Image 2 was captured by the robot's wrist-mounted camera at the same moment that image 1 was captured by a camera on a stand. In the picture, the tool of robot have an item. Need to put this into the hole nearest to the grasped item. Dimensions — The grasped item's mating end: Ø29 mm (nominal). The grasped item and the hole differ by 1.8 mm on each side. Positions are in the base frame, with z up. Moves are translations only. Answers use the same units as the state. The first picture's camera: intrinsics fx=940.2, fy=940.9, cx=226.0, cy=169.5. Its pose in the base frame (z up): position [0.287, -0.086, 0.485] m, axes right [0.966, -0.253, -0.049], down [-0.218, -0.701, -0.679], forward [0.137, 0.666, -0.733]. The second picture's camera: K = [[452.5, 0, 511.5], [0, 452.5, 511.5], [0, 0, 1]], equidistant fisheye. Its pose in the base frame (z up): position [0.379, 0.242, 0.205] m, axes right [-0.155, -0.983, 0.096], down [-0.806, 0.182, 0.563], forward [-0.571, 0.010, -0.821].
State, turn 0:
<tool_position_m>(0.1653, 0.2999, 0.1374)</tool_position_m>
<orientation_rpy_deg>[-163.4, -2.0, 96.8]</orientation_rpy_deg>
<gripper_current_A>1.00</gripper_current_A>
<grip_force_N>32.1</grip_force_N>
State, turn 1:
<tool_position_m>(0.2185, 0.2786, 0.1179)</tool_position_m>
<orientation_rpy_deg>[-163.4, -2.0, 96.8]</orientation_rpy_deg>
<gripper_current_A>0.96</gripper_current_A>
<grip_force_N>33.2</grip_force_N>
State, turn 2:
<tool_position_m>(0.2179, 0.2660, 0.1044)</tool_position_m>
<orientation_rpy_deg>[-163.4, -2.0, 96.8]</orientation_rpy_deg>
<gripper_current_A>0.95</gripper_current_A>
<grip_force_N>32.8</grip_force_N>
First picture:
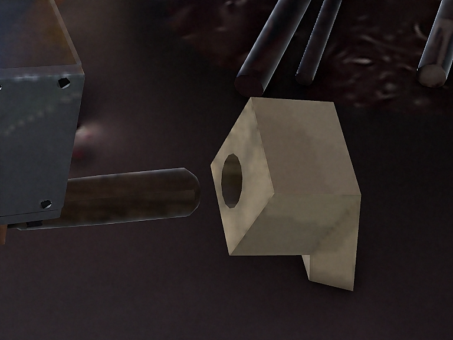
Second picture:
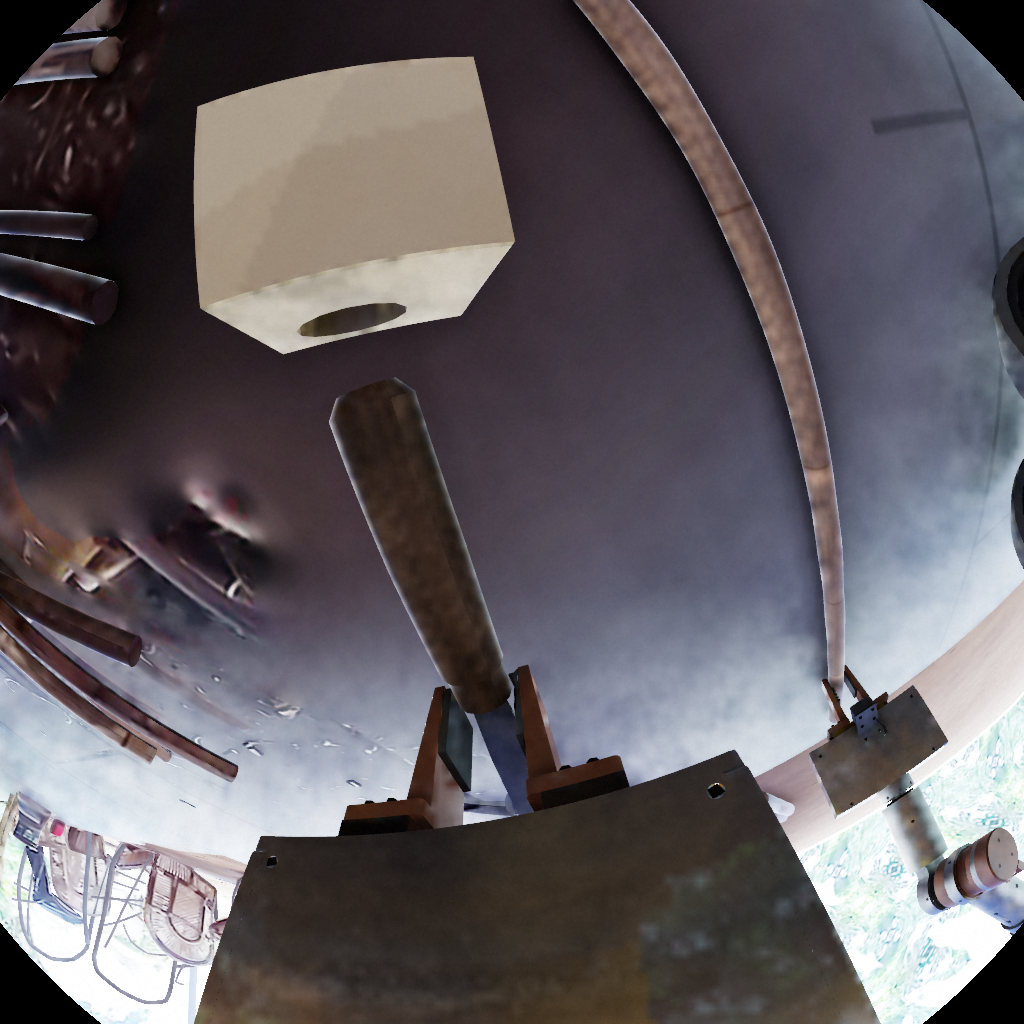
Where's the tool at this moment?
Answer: (0.2179, 0.2660, 0.1044)
